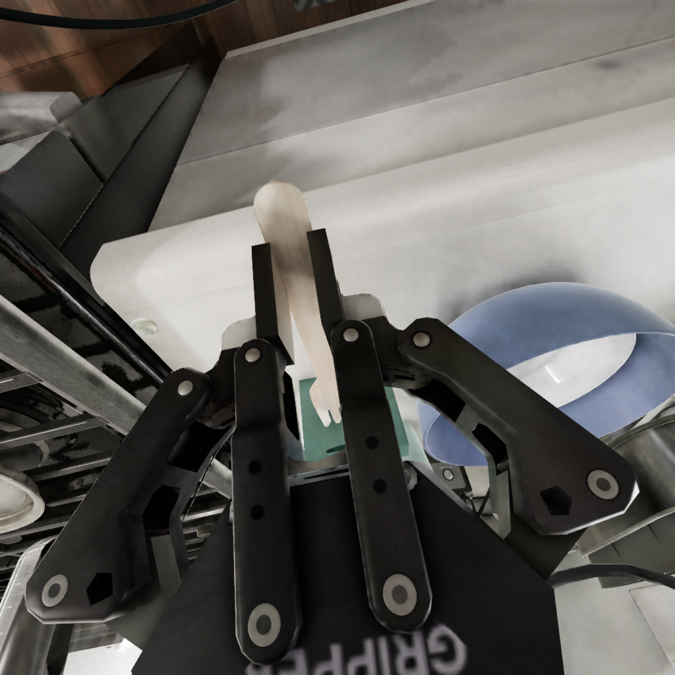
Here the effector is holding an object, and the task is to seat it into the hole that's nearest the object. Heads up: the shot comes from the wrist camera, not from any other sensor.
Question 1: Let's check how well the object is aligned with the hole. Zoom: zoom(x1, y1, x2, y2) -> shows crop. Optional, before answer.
zoom(280, 330, 440, 490)
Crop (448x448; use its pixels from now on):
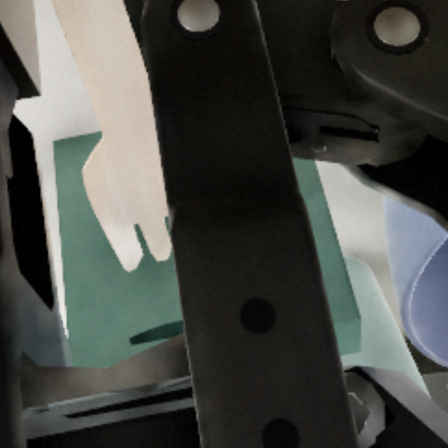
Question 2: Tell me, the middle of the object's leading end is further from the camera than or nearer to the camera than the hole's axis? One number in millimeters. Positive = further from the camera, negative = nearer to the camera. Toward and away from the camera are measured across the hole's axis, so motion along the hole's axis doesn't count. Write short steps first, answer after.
Leading end at [177, 257], hole at [185, 327]
Gap along the axis ≈ 16.3 mm
Pushed straight in, it lands at [186, 286]
Its miss has a component of 38.0 px further from the camera
Scale that way ≈ 3.85 px/mm
Offset = 38.0 / 3.85 = 9.9 mm
Answer: 9.9
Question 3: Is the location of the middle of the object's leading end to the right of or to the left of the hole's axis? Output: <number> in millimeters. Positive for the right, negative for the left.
3.2
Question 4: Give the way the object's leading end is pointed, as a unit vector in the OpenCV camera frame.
[0.15, 0.64, 0.75]
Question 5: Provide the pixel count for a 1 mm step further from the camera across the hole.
4.0
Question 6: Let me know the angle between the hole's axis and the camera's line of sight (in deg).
24°
